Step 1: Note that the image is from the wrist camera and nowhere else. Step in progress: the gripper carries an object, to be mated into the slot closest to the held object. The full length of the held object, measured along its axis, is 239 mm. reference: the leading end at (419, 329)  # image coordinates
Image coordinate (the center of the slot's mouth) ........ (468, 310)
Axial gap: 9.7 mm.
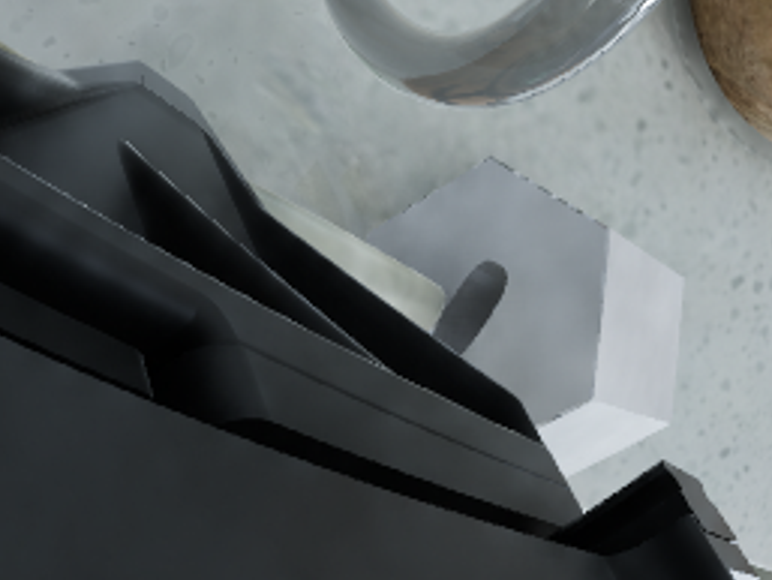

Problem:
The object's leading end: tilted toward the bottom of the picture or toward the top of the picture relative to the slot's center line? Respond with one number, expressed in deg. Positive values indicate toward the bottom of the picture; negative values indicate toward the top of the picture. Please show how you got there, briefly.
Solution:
Leading end at (419, 329)
10 mm back along its center line: (392, 315)
If it were straight, that would be at (389, 318)
The difference has a component of 3.5 px toward the top of the picture
At about 5.56 px/mm, that's 3.5 / 5.56 = 0.6 mm
Its tail end leans asin(0.6 / 10) = 3° that way, so its leading end points toward the bottom of the picture
So: 3
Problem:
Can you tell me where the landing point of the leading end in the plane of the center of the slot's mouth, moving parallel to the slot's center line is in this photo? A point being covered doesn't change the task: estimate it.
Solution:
(446, 338)
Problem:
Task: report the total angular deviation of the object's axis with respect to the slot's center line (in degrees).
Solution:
4°
